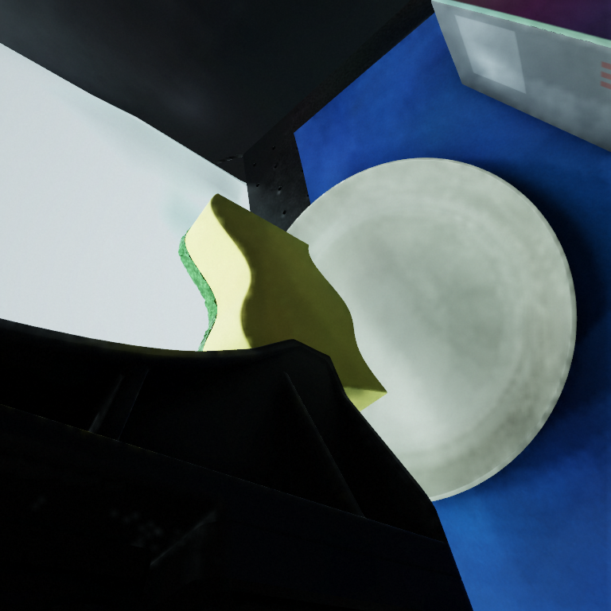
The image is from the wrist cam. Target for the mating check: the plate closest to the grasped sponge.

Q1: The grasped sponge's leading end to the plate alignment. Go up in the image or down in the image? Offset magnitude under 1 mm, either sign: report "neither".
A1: up
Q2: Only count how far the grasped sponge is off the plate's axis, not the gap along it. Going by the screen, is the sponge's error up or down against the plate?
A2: The error is down on the screen.
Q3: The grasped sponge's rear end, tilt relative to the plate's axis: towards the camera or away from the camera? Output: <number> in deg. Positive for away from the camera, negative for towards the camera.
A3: 6.6
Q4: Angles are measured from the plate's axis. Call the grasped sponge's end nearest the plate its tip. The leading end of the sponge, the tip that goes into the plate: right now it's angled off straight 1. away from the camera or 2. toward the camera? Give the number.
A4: 2
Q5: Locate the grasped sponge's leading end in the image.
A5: (329, 323)
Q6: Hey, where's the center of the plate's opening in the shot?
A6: (361, 314)
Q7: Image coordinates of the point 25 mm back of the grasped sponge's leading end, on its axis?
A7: (296, 311)
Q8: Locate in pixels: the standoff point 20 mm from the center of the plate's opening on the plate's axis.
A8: (343, 306)
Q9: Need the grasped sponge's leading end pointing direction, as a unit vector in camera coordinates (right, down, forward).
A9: [0.69, 0.26, 0.67]
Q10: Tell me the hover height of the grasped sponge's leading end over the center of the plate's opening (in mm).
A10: 25.9
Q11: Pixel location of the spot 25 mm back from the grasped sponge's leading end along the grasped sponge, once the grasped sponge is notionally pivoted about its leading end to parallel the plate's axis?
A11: (300, 313)
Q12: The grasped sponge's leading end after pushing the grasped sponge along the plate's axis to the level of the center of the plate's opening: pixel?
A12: (353, 331)
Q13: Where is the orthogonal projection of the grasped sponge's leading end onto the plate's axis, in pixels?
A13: (337, 303)
